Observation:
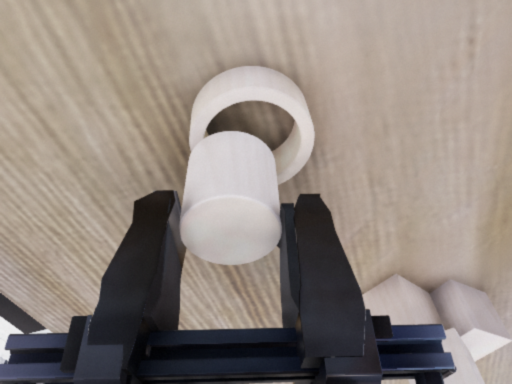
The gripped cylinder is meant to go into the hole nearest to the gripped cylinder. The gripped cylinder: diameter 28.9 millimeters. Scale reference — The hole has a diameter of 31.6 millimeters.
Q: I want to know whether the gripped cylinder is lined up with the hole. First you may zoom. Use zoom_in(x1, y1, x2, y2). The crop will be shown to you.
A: zoom_in(80, 0, 330, 250)
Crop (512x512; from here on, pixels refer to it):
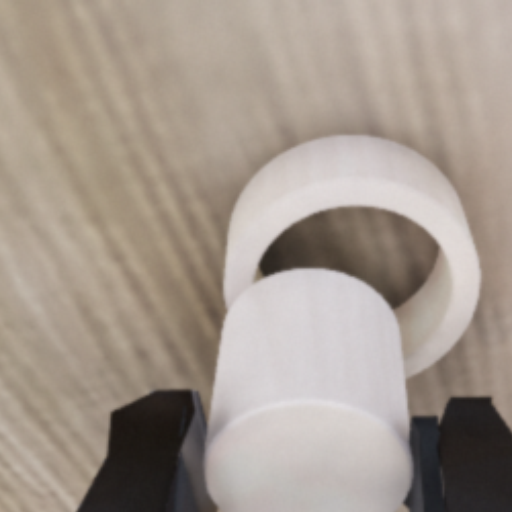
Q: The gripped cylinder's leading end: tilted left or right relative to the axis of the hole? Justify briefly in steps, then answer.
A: Leading end at x=311, y=342
30 mm back along its center line: x=308, y=478
If it were straight, that would be at x=316, y=478
The difference has a component of 7.9 px left
At about 7.33 px/mm, that's 7.9 / 7.33 = 1.1 mm
Its rear end leans asin(1.1 / 30) = 2° that way, so its leading end points right
Final answer: Right
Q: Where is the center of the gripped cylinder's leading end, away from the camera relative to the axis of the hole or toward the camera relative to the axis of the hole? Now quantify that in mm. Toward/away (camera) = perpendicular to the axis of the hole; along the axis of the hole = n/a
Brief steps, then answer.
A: Leading end at x=311, y=342, hole at x=353, y=296
Gap along the axis ≈ 2.1 mm
Pushed straight in, it lands at x=311, y=334
Its miss has a component of 34.6 px away from the camera
Scale that way ≈ 4.97 px/mm
Offset = 34.6 / 4.97 = 7.0 mm
Final answer: Away, 7.0 mm
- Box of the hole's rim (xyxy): [252, 207, 453, 372]
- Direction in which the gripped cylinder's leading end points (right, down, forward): [-0.03, -0.67, 0.74]
